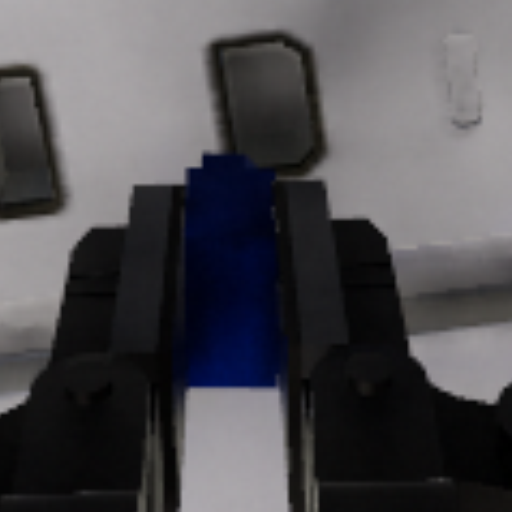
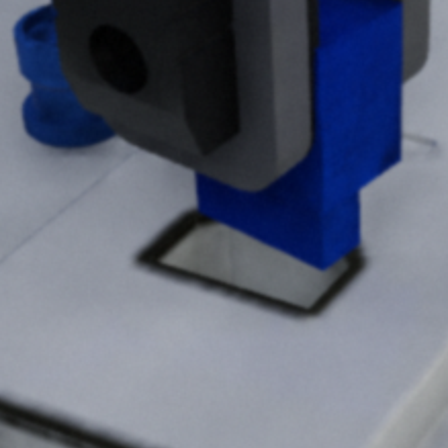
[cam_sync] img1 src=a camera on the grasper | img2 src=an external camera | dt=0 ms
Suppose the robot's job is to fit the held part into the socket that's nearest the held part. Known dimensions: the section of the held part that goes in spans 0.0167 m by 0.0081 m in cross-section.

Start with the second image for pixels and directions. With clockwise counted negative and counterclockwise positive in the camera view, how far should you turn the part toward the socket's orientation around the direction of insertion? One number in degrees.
+10°

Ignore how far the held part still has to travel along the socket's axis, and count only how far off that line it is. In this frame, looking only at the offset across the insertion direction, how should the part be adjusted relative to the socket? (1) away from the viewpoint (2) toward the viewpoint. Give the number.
1

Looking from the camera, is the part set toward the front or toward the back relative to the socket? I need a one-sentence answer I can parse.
It is set toward the front.

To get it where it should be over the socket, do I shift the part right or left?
left

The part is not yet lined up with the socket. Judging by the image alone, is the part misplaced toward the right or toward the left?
Toward the right
